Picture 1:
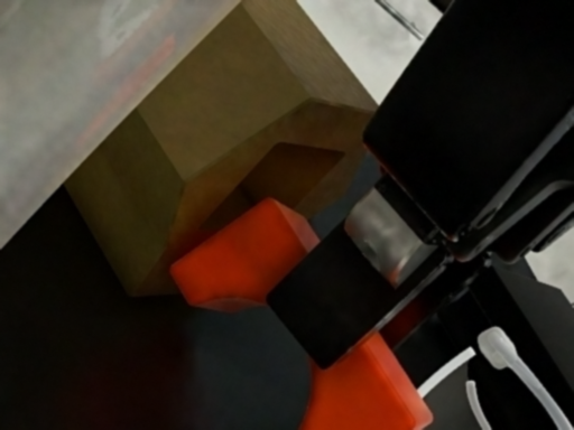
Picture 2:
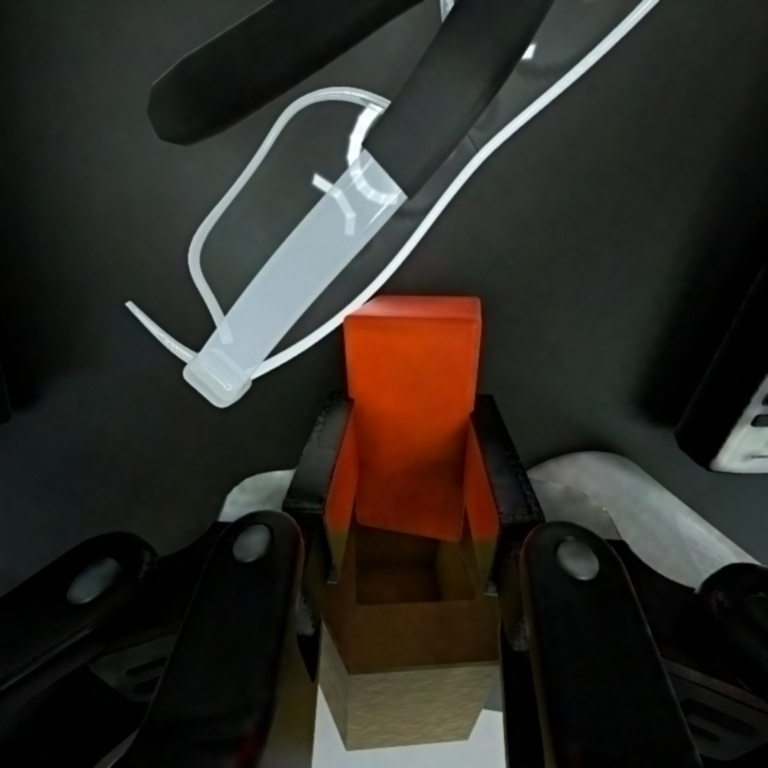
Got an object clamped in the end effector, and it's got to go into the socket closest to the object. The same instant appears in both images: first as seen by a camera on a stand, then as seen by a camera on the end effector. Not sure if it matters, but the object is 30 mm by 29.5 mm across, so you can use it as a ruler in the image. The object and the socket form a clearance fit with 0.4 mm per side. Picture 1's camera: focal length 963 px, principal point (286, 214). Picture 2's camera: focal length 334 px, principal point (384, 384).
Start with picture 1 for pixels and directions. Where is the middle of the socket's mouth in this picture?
(274, 190)

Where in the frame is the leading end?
(237, 239)

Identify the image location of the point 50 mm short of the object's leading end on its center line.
(346, 415)

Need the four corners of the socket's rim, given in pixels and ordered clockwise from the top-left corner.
(277, 141), (348, 152), (270, 231), (196, 229)

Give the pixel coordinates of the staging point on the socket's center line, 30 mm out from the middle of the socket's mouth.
(341, 286)

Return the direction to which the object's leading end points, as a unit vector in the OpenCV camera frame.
[-0.52, -0.81, 0.29]

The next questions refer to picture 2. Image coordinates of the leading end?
(415, 498)

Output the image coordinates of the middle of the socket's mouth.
(408, 546)

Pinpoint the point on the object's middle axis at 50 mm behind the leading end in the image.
(418, 348)

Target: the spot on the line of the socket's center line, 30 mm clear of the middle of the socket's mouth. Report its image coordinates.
(420, 465)

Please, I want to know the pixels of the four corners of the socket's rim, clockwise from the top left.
(355, 504), (446, 503), (477, 599), (355, 605)

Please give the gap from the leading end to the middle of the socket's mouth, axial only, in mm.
4.1 mm

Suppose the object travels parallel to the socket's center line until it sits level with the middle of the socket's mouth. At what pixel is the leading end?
(414, 507)

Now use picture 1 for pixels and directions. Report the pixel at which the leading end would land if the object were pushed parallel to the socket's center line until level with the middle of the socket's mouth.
(229, 226)

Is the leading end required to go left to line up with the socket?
no

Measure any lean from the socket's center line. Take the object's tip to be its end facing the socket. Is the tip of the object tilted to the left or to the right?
The tip is tilted to the right.

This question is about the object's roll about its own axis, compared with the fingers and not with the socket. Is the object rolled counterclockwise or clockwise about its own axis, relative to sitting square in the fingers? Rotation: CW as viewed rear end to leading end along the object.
clockwise

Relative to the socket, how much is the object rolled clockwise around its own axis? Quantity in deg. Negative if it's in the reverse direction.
18.9

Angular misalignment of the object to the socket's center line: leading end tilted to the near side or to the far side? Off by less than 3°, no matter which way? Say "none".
near side

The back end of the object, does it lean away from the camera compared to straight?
Yes

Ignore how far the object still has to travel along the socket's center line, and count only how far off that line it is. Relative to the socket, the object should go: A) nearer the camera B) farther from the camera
A

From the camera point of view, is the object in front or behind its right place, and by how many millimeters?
Behind, 3.3 mm
